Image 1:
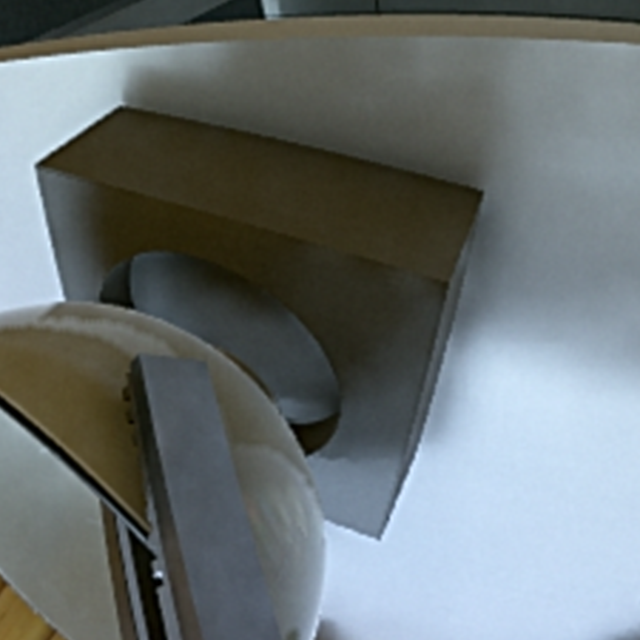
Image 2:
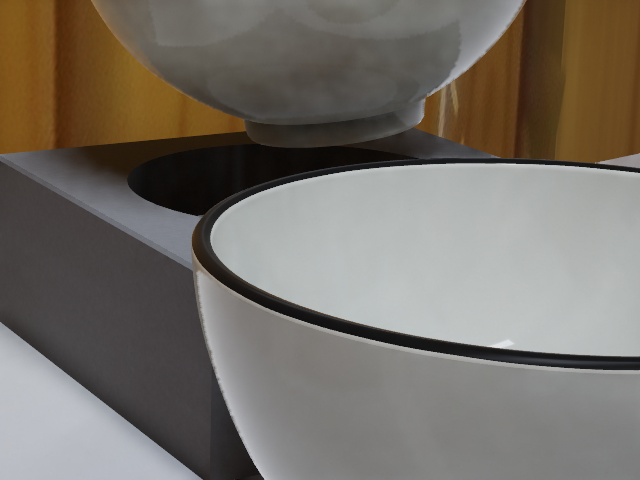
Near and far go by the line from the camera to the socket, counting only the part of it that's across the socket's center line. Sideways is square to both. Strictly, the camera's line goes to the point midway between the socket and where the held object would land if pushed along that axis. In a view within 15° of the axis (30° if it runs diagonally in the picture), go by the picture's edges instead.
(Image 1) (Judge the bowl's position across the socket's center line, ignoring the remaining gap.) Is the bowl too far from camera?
No

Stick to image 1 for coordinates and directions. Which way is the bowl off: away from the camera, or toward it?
toward

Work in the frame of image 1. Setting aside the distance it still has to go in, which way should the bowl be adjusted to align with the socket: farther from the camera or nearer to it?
Farther

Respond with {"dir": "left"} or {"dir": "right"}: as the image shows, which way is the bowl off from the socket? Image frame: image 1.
{"dir": "right"}

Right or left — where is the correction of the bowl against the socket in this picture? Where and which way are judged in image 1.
Left

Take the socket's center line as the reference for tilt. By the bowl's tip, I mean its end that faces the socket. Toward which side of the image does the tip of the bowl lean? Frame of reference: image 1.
Right

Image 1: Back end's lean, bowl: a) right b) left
b
